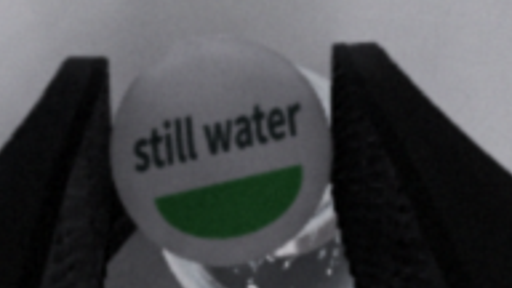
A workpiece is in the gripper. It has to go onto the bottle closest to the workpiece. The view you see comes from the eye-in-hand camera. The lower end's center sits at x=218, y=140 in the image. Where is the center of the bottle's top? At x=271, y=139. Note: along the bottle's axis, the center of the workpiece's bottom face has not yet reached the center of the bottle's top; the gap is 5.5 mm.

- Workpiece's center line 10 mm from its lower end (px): x=221, y=147
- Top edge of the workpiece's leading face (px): x=218, y=35
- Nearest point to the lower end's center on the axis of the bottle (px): x=271, y=132
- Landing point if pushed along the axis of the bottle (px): x=221, y=146
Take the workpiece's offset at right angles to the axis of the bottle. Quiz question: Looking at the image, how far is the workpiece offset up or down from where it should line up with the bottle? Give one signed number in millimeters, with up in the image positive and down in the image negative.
-1.0 mm
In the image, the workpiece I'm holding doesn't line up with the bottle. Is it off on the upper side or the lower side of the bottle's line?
lower
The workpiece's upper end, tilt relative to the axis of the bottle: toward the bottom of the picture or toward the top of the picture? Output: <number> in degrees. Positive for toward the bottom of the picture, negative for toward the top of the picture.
16
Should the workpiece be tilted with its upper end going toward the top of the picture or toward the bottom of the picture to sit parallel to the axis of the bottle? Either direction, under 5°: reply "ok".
Up
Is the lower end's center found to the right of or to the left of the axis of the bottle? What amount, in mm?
7.9 mm left
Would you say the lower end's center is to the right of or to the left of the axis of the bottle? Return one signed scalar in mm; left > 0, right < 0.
7.9
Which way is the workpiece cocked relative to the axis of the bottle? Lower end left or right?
Left
